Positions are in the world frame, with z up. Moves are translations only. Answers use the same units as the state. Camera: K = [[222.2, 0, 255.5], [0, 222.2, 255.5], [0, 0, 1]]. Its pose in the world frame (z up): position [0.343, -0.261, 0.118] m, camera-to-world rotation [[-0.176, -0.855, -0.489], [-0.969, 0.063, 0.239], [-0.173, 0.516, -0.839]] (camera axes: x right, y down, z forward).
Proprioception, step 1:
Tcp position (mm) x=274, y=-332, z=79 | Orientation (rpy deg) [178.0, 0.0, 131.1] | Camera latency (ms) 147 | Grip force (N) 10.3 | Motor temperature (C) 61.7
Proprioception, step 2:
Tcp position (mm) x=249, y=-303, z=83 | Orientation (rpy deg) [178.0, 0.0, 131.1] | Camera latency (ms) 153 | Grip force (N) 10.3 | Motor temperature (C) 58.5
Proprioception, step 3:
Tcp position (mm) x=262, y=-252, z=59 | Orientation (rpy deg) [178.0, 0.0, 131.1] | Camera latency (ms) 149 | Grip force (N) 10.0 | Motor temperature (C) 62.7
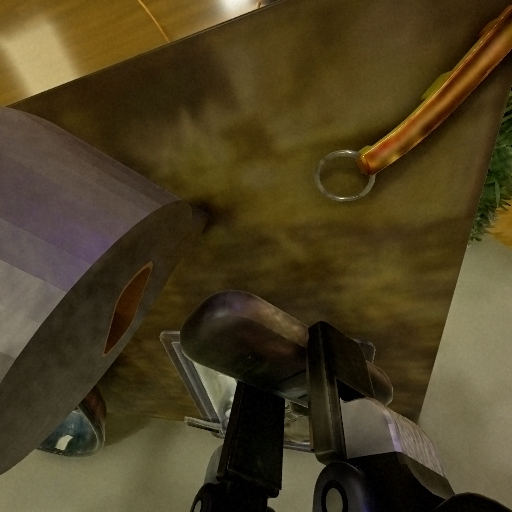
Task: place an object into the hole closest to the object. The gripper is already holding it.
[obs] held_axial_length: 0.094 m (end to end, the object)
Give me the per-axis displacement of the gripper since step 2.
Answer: x=13, y=51, z=-24
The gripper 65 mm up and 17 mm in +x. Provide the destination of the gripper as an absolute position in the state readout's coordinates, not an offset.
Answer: x=279, y=-252, z=124
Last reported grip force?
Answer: 10.0 N
